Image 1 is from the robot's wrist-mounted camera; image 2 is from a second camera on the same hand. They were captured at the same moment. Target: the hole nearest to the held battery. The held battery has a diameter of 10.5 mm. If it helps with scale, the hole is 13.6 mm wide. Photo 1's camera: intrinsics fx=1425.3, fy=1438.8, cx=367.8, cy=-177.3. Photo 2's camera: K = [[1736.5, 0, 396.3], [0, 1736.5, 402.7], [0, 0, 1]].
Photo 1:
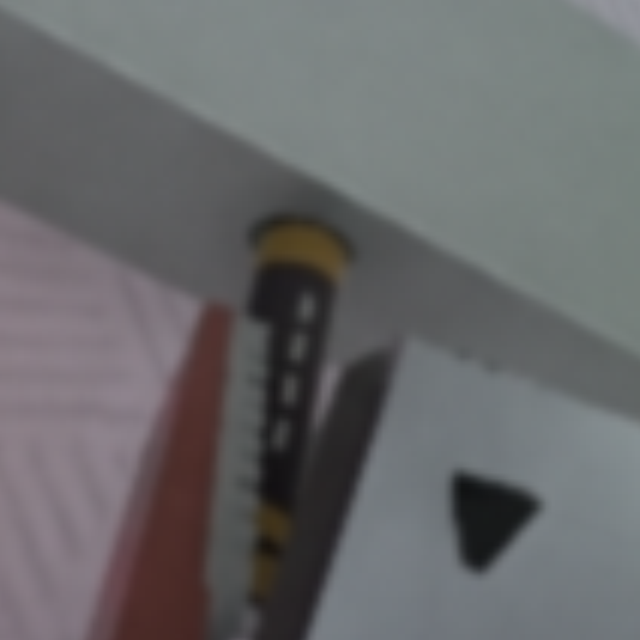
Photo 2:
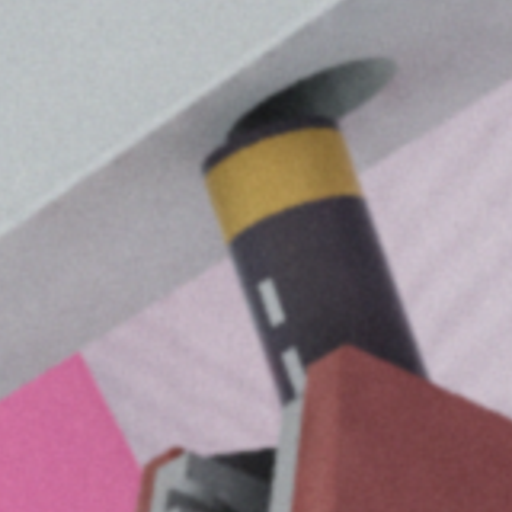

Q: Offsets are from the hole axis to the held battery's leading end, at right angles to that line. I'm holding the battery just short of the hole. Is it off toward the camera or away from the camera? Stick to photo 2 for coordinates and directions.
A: It's off toward the camera.

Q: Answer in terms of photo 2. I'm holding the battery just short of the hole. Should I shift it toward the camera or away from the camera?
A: I should shift it away from the camera.

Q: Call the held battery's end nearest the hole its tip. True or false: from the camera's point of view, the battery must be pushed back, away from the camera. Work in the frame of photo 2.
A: True

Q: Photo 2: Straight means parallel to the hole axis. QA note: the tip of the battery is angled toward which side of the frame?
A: Right

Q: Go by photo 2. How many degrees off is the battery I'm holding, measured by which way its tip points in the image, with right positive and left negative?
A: 5°

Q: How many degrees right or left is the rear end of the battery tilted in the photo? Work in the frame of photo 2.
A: 5° left.

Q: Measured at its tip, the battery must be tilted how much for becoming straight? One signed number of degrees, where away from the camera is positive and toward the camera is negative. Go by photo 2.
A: -4°

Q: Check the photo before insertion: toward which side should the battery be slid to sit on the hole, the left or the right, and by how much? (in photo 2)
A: The right, 4 mm
